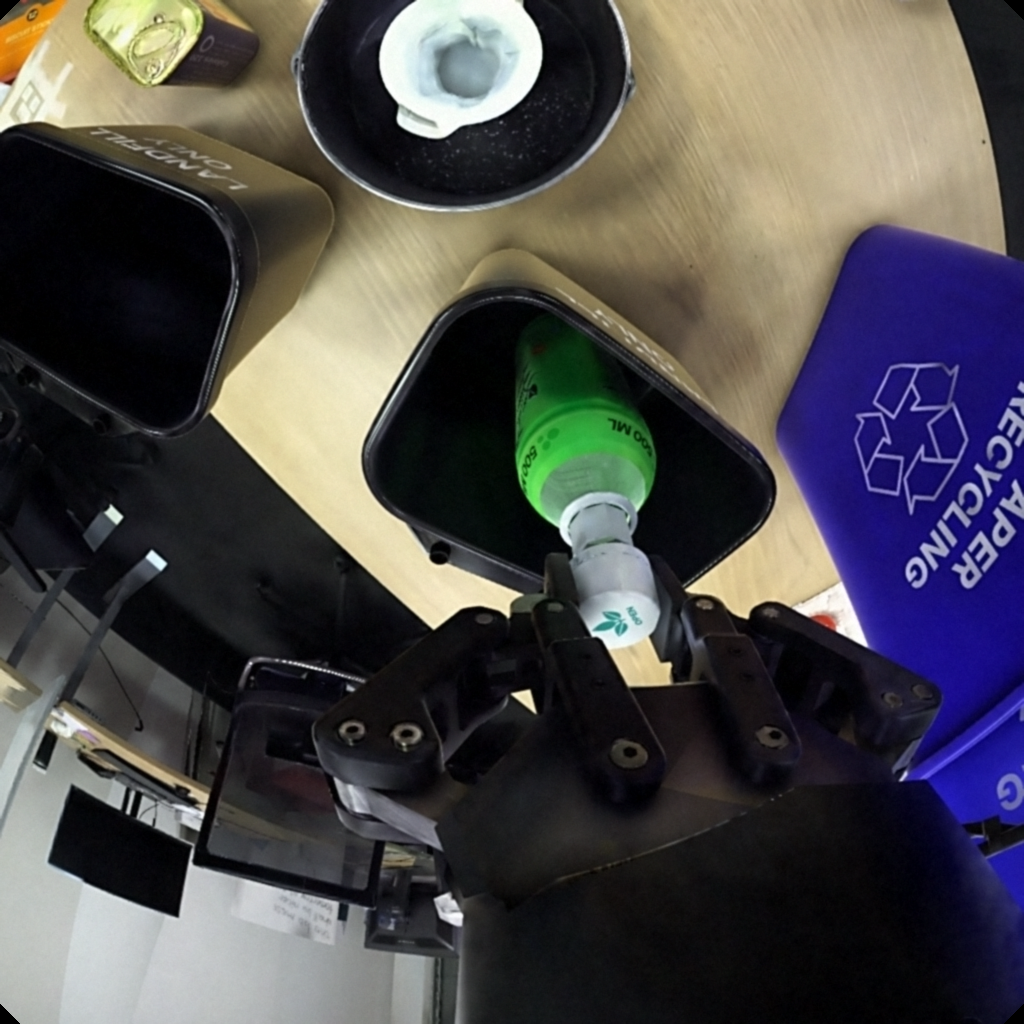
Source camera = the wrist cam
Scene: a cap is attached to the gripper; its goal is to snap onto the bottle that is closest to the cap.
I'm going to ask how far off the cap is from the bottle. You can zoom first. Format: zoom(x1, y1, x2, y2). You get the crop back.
zoom(500, 440, 740, 680)
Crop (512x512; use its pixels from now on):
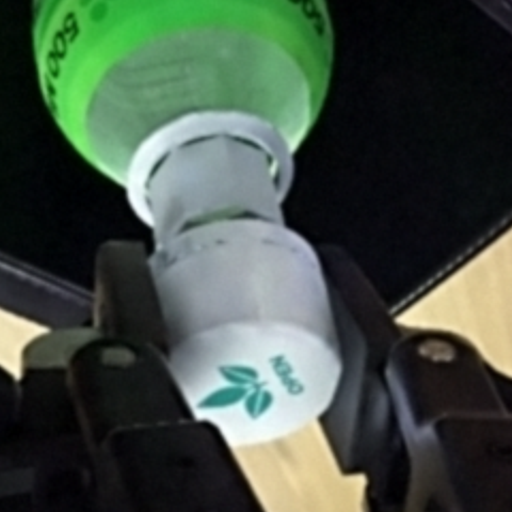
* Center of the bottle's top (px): (224, 250)
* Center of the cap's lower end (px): (227, 286)
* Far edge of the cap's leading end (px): (237, 345)
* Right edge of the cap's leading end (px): (319, 269)
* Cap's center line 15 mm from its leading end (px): (239, 360)
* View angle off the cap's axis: 47 deg
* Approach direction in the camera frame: [0.00, -0.65, 0.76]
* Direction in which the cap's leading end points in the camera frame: [0.01, -0.63, 0.77]
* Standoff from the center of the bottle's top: 18.1 mm
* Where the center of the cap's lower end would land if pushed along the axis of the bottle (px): (213, 207)

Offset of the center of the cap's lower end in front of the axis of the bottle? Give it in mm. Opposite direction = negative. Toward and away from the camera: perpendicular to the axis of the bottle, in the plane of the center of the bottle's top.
10.9

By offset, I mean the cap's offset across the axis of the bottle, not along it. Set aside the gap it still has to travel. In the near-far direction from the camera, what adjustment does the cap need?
Move it farther from the camera.

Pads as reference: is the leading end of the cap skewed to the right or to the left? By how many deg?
0 deg

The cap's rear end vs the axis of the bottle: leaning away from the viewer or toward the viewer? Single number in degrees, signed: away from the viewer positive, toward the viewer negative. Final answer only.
-1

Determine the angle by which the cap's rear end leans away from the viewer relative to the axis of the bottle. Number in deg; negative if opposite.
-1

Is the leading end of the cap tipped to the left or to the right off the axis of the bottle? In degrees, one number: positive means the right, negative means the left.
0
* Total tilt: 1 deg
